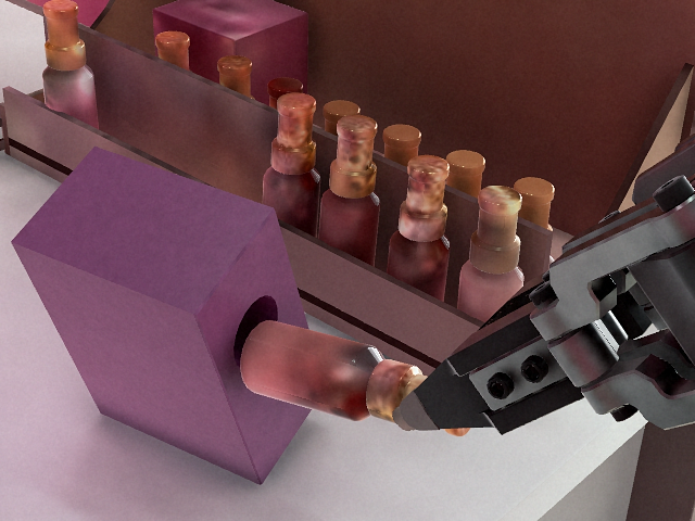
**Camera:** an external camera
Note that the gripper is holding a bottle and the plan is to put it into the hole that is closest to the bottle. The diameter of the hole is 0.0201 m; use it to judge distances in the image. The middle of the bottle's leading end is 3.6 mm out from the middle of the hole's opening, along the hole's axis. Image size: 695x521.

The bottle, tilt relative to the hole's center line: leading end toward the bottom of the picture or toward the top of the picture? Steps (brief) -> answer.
Leading end at (258, 355)
30 mm back along its center line: (360, 381)
If it were straight, that would be at (359, 395)
The difference has a component of 13.2 px toward the top of the picture
At about 4.12 px/mm, that's 13.2 / 4.12 = 3.2 mm
Its tail end leans asin(3.2 / 30) = 6° that way, so its leading end points toward the bottom of the picture
Answer: Down

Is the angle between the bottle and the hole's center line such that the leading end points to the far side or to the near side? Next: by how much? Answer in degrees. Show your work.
Leading end at (258, 355)
30 mm back along its center line: (360, 381)
If it were straight, that would be at (359, 395)
The difference has a component of 3.8 px to the near side
At about 1.57 px/mm, that's 3.8 / 1.57 = 2.4 mm
Its tail end leans asin(2.4 / 30) = 5° that way, so its leading end points to the far side
Answer: 5° to the far side
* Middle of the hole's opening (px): (256, 332)
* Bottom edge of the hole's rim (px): (241, 369)
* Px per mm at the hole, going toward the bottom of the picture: 3.9
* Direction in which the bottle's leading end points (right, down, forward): [-0.86, -0.18, 0.48]
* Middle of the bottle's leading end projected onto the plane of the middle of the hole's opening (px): (246, 350)
